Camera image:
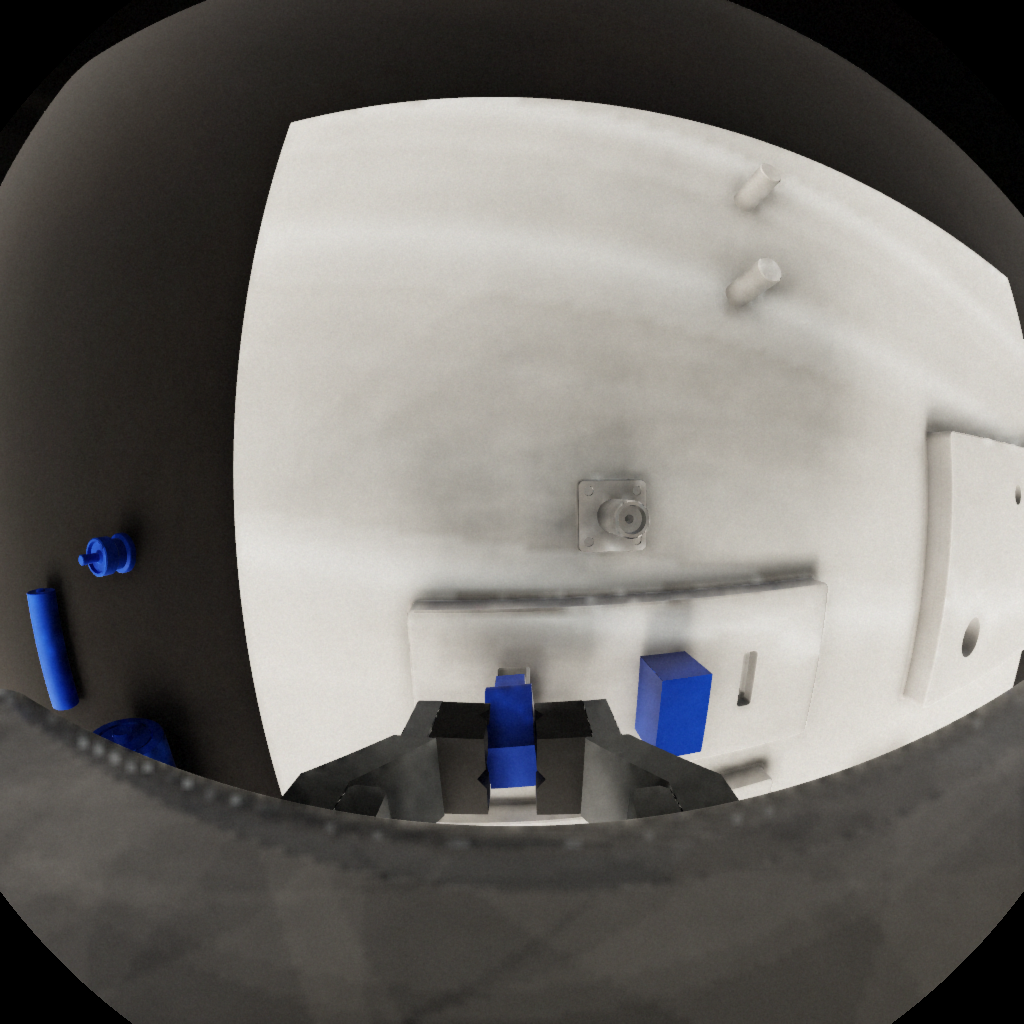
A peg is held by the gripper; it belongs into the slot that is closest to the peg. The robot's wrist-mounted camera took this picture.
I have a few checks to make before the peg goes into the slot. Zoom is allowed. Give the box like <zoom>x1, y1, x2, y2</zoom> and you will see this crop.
<zoom>450, 640, 610, 800</zoom>
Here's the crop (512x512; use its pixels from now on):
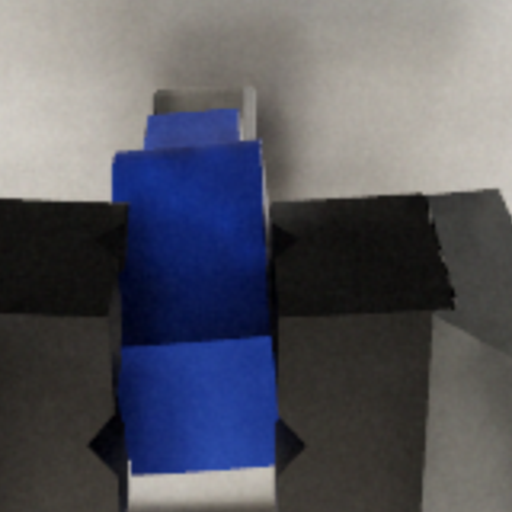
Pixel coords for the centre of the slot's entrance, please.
[206, 202]
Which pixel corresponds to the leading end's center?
[206, 221]
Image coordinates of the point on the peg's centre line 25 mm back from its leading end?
[199, 407]
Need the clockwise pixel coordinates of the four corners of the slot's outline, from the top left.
[152, 89], [254, 86], [256, 306], [160, 310]
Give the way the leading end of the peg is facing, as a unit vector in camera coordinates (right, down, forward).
[0.02, -0.03, 1.00]
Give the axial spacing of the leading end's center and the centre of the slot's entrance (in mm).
3 mm
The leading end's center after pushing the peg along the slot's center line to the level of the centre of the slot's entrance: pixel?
[205, 204]
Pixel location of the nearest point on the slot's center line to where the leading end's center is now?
[208, 220]
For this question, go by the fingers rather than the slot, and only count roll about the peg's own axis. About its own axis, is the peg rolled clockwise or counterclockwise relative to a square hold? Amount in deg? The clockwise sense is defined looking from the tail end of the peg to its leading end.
Counterclockwise, 5°
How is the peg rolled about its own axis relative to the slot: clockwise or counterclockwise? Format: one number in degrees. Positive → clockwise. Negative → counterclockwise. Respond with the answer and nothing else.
-5
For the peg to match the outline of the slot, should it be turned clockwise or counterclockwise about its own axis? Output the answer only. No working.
Clockwise
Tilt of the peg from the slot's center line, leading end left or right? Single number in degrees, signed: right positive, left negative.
4
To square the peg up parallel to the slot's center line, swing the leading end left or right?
Left
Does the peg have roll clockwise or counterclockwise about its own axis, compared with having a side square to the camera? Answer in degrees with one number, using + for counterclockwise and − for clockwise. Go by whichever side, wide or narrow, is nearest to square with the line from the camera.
8
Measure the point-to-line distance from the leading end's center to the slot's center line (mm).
0 mm
